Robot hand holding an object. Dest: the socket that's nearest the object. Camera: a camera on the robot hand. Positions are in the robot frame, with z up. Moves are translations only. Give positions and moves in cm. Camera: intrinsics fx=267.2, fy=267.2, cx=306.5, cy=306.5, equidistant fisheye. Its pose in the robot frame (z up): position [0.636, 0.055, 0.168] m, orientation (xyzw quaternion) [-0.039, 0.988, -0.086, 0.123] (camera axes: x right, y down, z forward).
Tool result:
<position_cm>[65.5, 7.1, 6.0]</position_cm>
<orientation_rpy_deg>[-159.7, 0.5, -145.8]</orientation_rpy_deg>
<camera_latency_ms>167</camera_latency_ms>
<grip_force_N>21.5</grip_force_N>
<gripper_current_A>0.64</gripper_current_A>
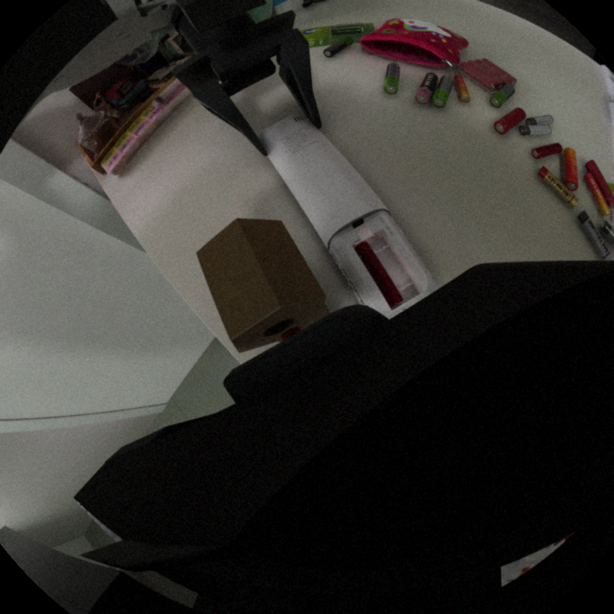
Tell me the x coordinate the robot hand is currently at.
65.5
